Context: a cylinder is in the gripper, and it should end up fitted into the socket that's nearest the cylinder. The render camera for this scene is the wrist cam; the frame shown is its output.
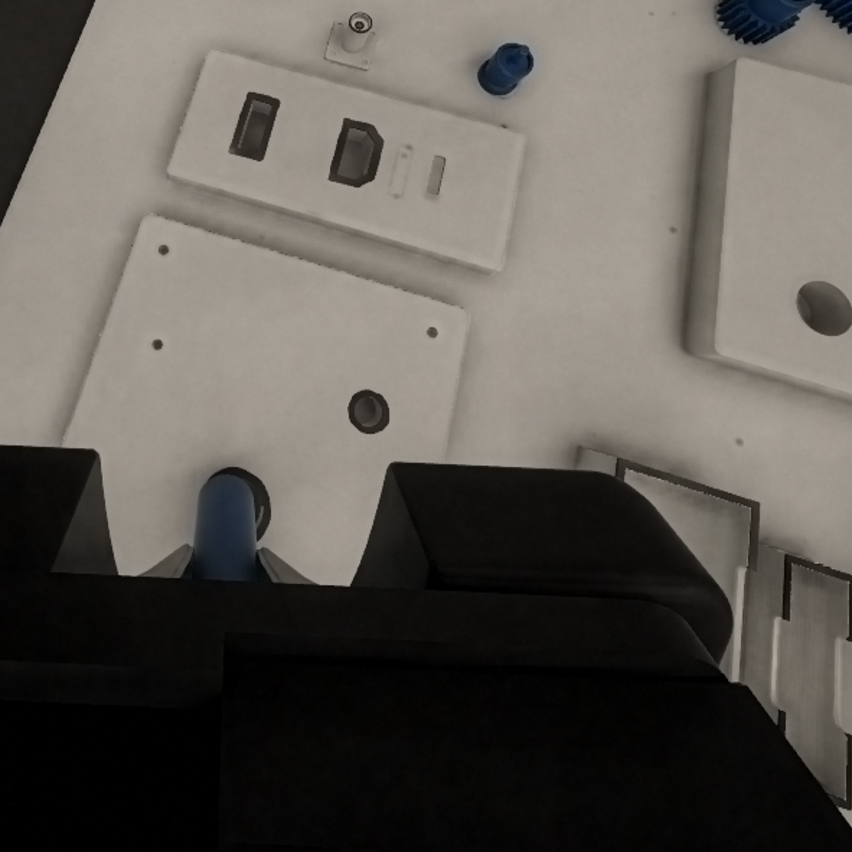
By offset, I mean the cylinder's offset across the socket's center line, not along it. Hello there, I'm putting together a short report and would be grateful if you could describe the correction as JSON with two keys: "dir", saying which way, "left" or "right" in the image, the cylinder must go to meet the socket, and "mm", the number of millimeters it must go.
{"dir": "right", "mm": 2.4}
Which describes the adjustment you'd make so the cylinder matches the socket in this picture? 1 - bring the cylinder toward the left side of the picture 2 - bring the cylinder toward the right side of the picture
2
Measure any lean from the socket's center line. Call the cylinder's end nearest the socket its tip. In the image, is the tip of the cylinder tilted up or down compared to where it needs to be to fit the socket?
up
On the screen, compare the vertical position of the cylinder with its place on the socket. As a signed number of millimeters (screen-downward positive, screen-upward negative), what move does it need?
+3.1 mm
